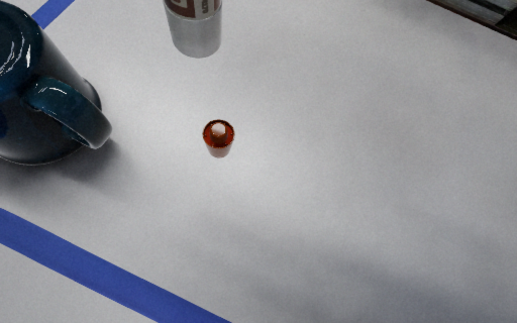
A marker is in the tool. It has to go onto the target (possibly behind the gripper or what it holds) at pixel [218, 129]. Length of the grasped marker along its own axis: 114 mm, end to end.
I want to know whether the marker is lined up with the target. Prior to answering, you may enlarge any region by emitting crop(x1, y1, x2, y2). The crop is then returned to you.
crop(100, 0, 320, 220)
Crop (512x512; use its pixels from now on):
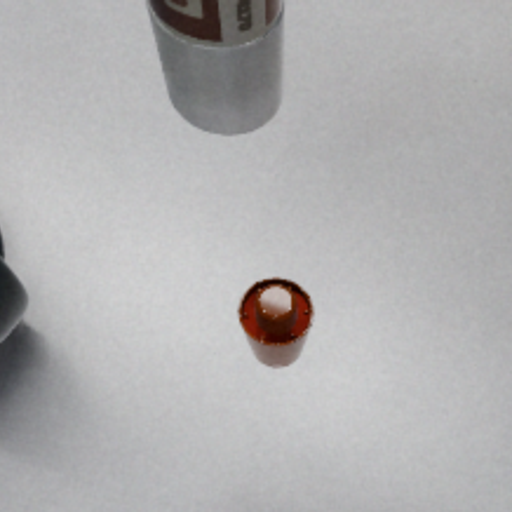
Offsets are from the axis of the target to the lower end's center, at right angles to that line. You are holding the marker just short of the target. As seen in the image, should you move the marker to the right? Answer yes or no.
Yes
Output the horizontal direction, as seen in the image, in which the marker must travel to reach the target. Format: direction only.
right
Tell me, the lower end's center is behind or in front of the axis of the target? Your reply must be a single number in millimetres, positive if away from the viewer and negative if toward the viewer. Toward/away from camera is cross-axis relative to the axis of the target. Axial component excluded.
10
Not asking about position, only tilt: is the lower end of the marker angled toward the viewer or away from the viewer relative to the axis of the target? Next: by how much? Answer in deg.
away, 2 degrees
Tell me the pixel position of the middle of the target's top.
[275, 301]
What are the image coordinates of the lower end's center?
[226, 88]
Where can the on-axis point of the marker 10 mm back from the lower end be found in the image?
[220, 36]
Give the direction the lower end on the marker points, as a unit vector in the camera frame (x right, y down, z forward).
[-0.14, 0.29, 0.95]
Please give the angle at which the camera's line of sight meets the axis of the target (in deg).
26 degrees
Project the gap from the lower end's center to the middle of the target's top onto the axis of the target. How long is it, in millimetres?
57 mm
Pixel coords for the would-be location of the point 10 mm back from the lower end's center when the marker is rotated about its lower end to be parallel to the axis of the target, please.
[220, 34]
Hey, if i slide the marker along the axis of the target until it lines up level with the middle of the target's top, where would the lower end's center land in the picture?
[247, 266]
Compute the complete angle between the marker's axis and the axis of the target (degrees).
2 degrees
